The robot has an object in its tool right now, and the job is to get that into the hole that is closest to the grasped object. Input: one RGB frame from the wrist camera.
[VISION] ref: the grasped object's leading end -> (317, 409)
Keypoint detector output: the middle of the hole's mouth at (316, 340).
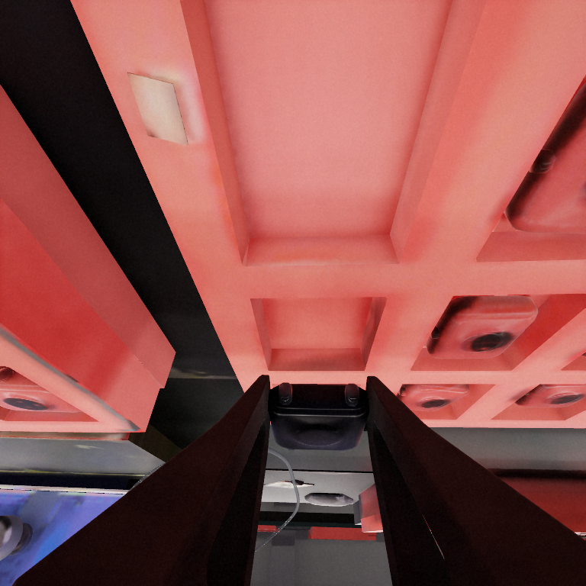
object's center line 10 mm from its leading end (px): (317, 436)
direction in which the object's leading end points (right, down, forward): [0.04, -0.72, 0.70]
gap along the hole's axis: 27 mm
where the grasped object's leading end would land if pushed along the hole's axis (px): (315, 345)
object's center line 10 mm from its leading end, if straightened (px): (317, 437)
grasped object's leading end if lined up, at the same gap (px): (318, 405)
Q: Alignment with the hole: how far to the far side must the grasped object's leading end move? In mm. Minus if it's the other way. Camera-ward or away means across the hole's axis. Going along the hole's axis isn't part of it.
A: -4
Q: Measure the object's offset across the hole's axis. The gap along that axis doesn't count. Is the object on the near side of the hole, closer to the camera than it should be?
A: No
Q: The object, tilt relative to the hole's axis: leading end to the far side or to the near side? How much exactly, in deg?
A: far side, 5.6°
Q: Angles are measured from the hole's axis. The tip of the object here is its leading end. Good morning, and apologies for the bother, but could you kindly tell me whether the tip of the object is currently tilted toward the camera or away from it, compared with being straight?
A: Away
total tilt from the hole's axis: 5.6°
